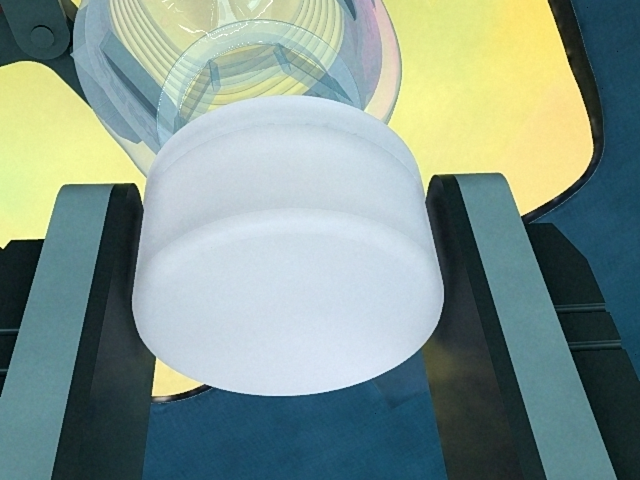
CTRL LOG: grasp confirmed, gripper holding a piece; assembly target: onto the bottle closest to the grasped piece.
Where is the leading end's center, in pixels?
[285, 204]
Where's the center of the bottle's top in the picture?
[272, 160]
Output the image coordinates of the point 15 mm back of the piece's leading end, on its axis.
[290, 309]
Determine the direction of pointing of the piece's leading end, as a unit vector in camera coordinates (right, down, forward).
[-0.07, -0.76, 0.65]
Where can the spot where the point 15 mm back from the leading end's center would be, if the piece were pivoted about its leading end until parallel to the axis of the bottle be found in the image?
[302, 265]
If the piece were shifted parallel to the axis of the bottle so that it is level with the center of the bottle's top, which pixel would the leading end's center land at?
[272, 160]
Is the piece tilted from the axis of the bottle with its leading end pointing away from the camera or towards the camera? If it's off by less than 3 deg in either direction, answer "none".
Towards
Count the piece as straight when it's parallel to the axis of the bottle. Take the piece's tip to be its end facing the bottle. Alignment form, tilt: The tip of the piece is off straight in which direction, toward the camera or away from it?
The tip is off straight by 21° toward the camera.
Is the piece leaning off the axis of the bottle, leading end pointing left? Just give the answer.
No
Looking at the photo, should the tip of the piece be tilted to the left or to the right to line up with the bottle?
To the left.
